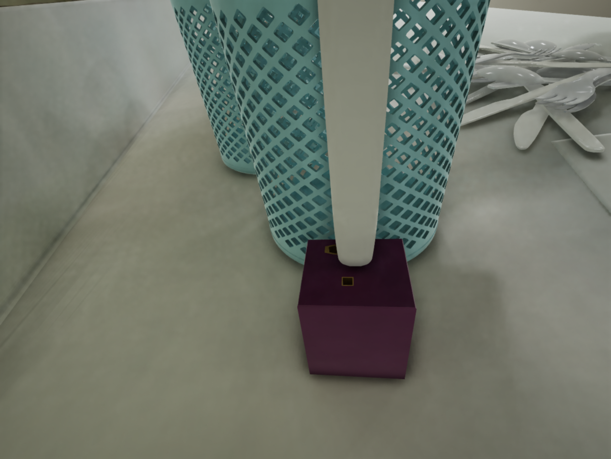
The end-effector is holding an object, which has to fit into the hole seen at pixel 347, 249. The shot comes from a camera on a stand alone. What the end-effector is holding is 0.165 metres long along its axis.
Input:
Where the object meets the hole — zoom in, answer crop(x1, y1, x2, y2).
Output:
crop(270, 130, 430, 290)
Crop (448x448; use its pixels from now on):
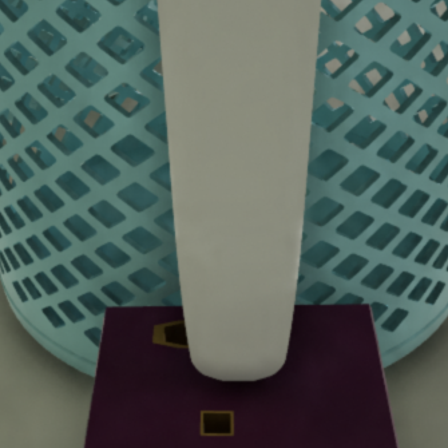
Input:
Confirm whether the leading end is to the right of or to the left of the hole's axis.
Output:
Right
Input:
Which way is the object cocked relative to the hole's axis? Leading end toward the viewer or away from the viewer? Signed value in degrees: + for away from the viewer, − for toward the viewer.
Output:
-1
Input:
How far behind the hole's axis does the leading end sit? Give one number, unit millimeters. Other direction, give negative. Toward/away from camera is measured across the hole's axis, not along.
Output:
-7.0
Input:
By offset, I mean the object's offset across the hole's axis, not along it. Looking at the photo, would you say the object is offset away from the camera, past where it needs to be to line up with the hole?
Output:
No
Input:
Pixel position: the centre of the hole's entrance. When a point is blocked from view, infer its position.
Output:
[217, 333]
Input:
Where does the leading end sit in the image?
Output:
[238, 374]
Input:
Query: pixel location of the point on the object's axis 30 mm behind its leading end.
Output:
[234, 104]
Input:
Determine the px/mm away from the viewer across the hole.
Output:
6.2
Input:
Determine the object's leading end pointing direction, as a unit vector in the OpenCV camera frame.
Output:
[0.10, 0.79, 0.60]
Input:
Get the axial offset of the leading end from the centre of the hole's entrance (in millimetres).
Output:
0.6 mm
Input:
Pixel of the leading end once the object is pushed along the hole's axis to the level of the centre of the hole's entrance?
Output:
[238, 379]
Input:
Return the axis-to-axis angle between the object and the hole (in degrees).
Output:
1 degree
